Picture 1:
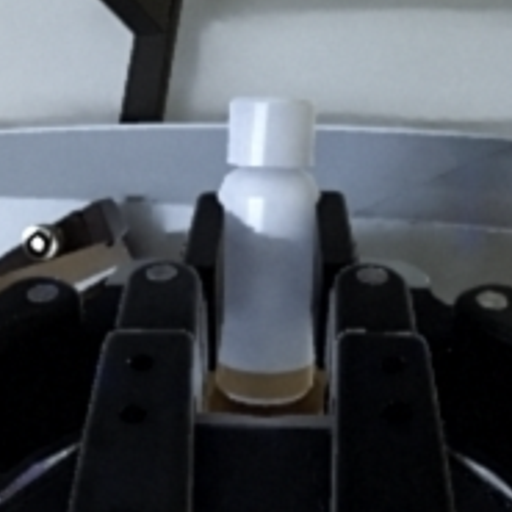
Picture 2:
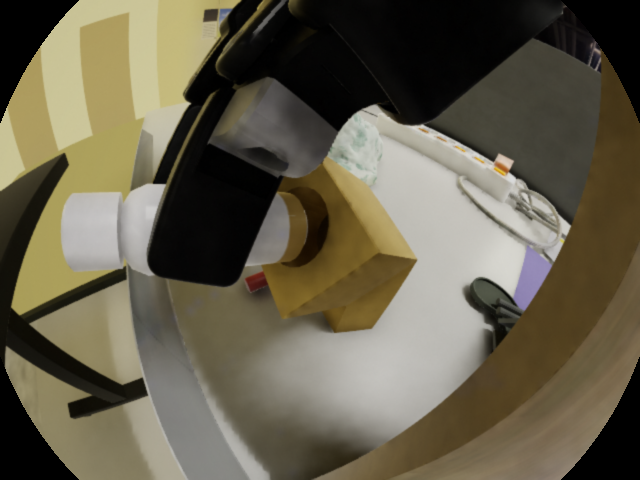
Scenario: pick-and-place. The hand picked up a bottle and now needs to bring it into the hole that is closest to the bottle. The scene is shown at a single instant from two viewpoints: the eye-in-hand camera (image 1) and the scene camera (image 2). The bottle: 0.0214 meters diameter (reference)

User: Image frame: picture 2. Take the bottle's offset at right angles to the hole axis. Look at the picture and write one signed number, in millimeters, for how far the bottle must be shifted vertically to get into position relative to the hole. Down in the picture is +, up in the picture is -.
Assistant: -0.7 mm
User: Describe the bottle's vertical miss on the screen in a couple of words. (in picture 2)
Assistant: Too far down
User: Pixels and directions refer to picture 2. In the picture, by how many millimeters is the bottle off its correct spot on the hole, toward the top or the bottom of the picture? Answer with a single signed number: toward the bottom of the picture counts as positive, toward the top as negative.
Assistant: +0.7 mm
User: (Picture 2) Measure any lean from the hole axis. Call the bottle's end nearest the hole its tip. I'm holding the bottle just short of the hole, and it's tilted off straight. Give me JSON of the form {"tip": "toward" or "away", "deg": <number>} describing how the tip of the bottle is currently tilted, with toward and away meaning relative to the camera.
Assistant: {"tip": "toward", "deg": 9}
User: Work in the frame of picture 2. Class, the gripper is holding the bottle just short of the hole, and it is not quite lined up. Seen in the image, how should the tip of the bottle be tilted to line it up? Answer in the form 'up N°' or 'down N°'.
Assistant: down 10°
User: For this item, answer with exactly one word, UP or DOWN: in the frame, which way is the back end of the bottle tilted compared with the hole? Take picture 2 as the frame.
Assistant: DOWN
